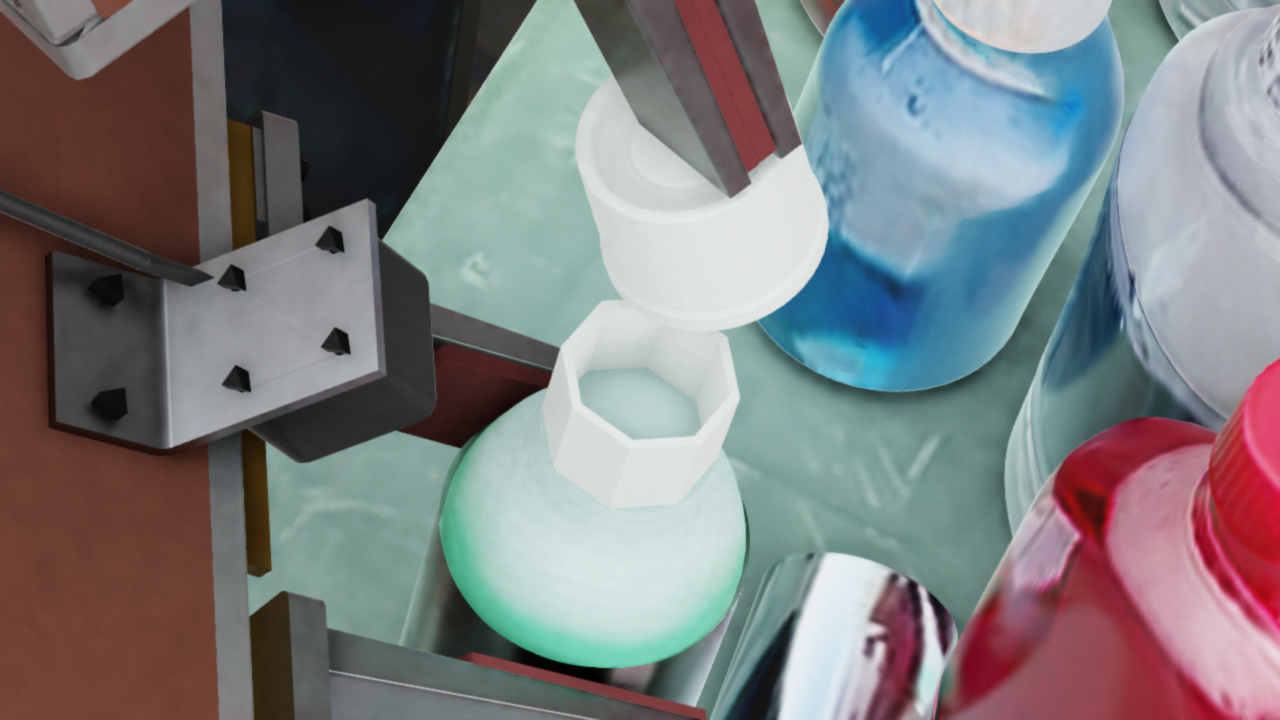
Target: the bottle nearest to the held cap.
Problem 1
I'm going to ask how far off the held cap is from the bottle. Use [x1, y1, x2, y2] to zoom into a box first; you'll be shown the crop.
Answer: [470, 40, 960, 530]
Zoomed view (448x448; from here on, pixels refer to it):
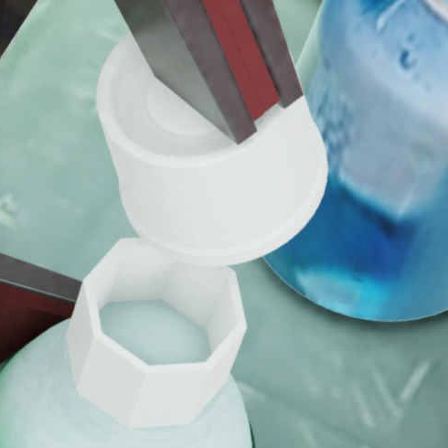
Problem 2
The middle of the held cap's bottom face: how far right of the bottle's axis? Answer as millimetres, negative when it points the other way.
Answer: +2.8
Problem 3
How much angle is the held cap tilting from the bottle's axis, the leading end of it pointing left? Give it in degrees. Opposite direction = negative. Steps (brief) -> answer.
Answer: Leading end at (226, 183)
10 mm back along its center line: (214, 145)
If it were straight, that would be at (239, 147)
The difference has a component of 24.2 px left
At about 6.79 px/mm, that's 24.2 / 6.79 = 3.6 mm
Its top leans asin(3.6 / 10) = 21° that way, so its leading end points right
Answer: -21
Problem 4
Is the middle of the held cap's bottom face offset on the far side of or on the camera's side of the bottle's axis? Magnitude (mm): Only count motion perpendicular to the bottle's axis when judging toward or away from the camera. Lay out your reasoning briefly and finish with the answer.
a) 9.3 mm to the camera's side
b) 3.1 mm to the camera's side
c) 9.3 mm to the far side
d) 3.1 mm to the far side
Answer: Leading end at (226, 183), bottle at (164, 303)
Gap along the axis ≈ 22.5 mm
Pushed straight on, it lands at (198, 261)
Its miss has a component of 50.8 px away from the camera
Scale that way ≈ 5.48 px/mm
Offset = 50.8 / 5.48 = 9.3 mm
Answer: c
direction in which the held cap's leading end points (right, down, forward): [0.19, 0.54, 0.82]
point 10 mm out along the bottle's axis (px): (176, 269)
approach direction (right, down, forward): [-0.17, 0.51, 0.84]
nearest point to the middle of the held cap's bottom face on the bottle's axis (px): (191, 226)
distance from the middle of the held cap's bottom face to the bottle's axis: 9.7 mm
